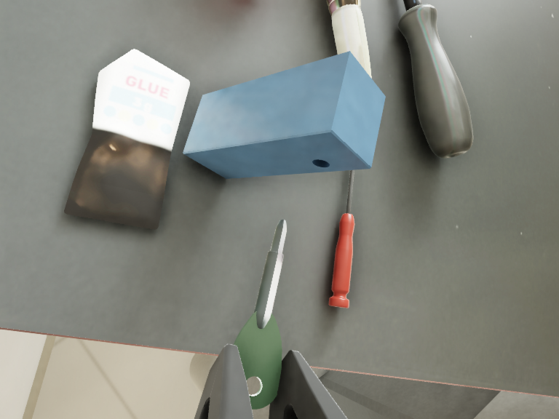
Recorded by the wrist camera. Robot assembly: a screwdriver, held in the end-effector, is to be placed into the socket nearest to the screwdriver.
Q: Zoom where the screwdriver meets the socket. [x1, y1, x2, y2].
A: [210, 110, 420, 320]
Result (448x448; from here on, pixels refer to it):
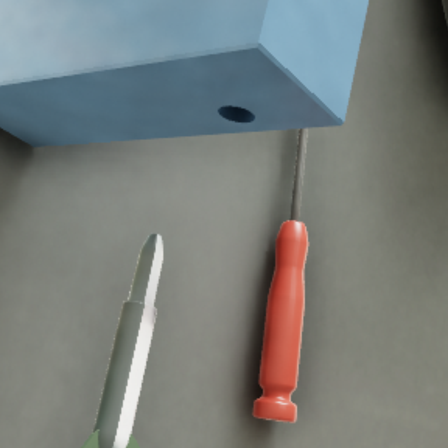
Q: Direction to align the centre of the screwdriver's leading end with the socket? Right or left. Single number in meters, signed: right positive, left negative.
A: 0.008
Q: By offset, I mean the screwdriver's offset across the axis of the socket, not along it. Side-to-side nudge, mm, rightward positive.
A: 8 mm
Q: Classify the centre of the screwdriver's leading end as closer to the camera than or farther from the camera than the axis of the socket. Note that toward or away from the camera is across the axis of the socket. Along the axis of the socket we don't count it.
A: farther
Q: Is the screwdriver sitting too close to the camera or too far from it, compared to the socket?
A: Too far
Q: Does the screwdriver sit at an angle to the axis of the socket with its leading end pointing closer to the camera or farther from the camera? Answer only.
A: farther
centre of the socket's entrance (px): (236, 114)
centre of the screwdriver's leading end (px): (155, 234)
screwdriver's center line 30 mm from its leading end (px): (115, 413)
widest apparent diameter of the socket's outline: 38 px
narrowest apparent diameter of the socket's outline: 15 px
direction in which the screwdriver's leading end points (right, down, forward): [0.21, -0.91, 0.36]
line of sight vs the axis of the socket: 67 degrees
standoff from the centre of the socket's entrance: 0.024 m
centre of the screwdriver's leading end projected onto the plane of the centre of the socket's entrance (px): (188, 107)
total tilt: 6 degrees
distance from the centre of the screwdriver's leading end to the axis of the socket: 0.009 m
